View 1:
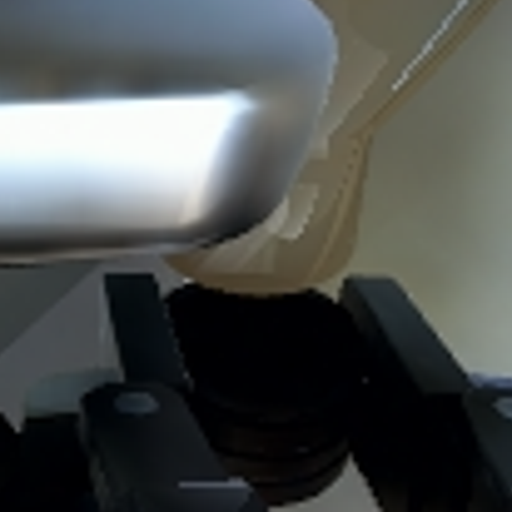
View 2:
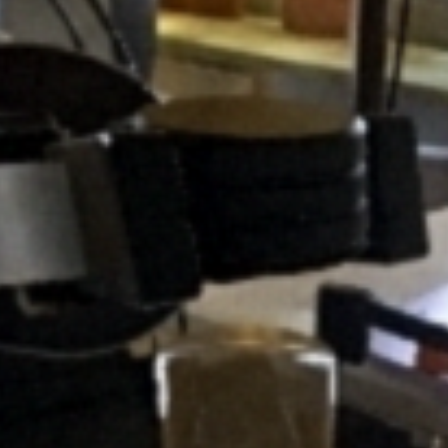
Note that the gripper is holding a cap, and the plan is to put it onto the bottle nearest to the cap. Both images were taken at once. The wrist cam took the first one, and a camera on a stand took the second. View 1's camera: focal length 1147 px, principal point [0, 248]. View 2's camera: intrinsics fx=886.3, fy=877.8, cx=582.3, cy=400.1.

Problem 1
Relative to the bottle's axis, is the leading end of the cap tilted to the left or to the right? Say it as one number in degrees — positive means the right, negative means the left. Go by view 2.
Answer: 3.9
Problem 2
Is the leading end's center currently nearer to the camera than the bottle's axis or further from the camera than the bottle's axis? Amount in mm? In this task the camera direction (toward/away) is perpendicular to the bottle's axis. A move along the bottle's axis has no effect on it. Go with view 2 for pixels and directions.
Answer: 0.9 mm further
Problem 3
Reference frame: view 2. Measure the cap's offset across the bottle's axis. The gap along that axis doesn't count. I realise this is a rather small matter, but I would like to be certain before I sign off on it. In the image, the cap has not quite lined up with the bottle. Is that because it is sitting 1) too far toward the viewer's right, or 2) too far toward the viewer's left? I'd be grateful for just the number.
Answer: 1
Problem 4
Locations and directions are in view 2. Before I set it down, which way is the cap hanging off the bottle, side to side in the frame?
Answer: Right
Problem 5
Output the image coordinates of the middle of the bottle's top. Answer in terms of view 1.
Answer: [251, 231]
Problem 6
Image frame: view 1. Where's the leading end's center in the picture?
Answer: [259, 337]
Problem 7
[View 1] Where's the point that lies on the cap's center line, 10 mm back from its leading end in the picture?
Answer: [249, 392]
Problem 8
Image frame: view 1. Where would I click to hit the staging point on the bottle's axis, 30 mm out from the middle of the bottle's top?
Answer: [238, 402]
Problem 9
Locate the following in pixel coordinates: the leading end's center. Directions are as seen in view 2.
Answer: [262, 242]
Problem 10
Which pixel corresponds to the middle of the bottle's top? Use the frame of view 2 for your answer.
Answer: [249, 356]
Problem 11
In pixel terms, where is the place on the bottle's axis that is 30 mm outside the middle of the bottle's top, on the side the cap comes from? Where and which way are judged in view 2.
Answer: [247, 159]
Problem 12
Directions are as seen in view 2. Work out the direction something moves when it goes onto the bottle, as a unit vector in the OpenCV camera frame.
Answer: [-0.16, 0.89, 0.44]
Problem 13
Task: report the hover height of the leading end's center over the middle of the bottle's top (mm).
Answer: 17.9
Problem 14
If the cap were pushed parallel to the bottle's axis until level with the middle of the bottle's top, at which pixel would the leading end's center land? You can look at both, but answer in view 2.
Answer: [262, 354]
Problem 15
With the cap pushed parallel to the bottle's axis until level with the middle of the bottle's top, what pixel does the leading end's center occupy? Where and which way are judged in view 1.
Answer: [268, 231]
